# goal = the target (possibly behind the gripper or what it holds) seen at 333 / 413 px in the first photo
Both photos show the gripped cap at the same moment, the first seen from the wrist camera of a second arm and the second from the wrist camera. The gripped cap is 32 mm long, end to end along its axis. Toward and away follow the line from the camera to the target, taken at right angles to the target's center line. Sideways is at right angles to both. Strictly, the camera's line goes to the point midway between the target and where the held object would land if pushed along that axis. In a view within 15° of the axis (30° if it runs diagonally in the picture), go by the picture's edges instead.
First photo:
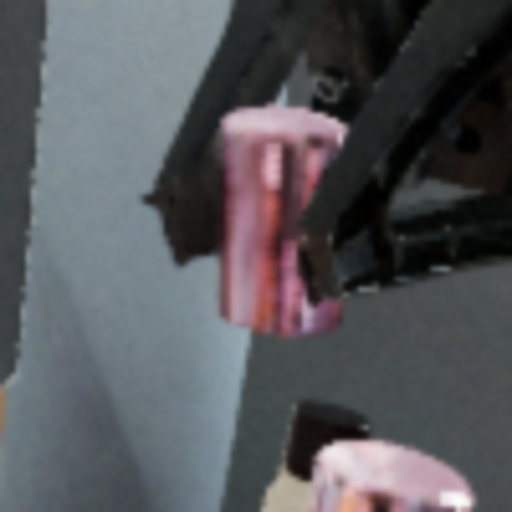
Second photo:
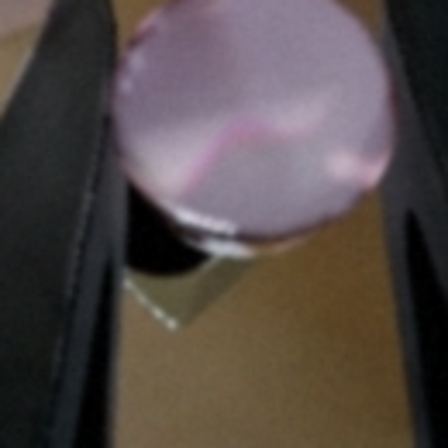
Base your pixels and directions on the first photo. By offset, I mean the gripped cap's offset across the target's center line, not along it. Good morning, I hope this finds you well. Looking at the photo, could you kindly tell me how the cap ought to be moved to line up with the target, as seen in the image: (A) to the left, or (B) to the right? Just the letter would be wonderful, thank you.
B
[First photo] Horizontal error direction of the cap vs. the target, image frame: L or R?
L
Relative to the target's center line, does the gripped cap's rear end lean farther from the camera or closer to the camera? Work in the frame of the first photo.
Closer
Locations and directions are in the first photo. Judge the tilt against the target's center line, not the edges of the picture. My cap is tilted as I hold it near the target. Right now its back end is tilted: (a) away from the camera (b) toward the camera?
b
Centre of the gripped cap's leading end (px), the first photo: [278, 316]
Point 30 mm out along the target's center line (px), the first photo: [367, 227]
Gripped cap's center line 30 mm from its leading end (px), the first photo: [286, 123]
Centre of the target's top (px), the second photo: [160, 219]
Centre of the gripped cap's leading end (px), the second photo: [245, 152]
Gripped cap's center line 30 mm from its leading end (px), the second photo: [254, 105]
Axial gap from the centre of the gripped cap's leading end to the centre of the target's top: 13.7 mm
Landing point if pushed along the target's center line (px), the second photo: [245, 146]
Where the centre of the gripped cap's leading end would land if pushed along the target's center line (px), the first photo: [264, 400]
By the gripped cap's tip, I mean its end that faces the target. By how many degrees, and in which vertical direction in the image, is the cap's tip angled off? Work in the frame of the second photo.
9.0° down
